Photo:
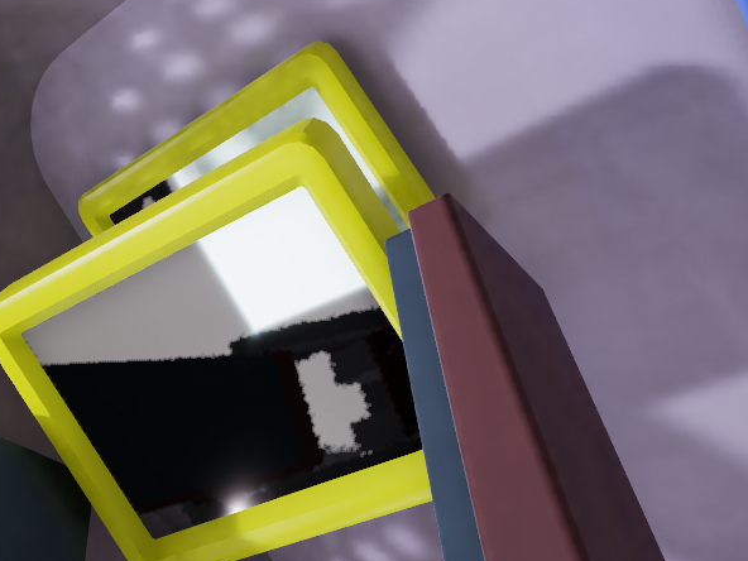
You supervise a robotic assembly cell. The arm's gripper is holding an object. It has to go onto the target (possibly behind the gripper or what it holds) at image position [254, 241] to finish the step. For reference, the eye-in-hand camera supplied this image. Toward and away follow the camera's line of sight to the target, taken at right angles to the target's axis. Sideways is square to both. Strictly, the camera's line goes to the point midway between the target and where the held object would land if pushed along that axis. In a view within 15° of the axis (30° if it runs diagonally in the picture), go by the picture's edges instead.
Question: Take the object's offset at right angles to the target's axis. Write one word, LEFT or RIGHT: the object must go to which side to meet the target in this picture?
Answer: LEFT
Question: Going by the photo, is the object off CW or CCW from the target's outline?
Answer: It's off 2° CW.
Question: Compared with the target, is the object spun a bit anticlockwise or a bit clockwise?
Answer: clockwise
